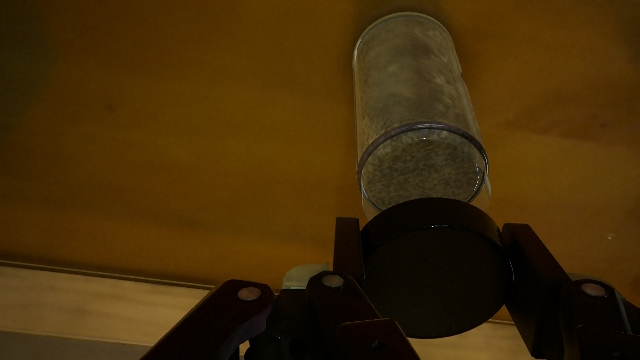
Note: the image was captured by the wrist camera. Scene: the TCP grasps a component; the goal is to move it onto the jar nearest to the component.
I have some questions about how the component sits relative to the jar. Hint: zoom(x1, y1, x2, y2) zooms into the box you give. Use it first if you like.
zoom(320, 130, 550, 360)
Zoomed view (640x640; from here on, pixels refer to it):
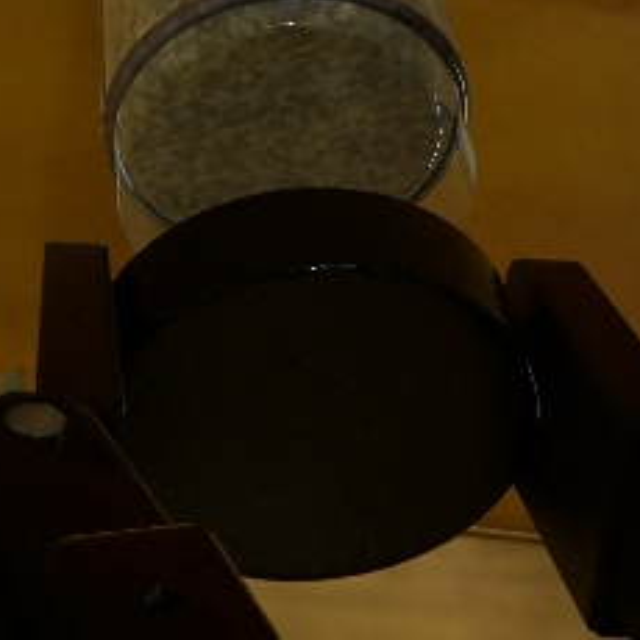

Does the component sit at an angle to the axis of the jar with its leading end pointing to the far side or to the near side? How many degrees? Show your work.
If it were straight, the component would be seen about 51° from end-on
It's seen about 44° from end-on
Its rear end leans 51 - 44 = 7° to the near side, so its leading end points to the far side
Answer: 7° to the far side

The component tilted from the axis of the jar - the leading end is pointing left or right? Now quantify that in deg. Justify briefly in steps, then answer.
Leading end at [297, 353]
10 mm back along its center line: [310, 421]
If it were straight, that would be at [308, 430]
The difference has a component of 3.9 px right
At about 10.06 px/mm, that's 3.9 / 10.06 = 0.4 mm
Its rear end leans asin(0.4 / 10) = 2° that way, so its leading end points left
Answer: 2° left

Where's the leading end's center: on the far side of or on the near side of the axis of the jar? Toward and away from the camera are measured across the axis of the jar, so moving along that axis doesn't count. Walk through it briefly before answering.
Leading end at [297, 353], jar at [294, 196]
Gap along the axis ≈ 19.6 mm
Pushed straight on, it lands at [278, 220]
Its miss has a component of 21.9 px to the far side
Scale that way ≈ 6.12 px/mm
Offset = 21.9 / 6.12 = 3.6 mm
Answer: far side

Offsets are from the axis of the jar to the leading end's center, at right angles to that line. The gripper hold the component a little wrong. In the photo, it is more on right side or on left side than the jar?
Left side
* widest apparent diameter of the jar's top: 360 px
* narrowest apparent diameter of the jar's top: 247 px
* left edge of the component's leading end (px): [89, 384]
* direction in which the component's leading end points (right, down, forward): [0.02, -0.58, 0.82]
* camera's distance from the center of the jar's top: 18.2 cm
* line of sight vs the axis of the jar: 45°
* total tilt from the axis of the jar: 8°
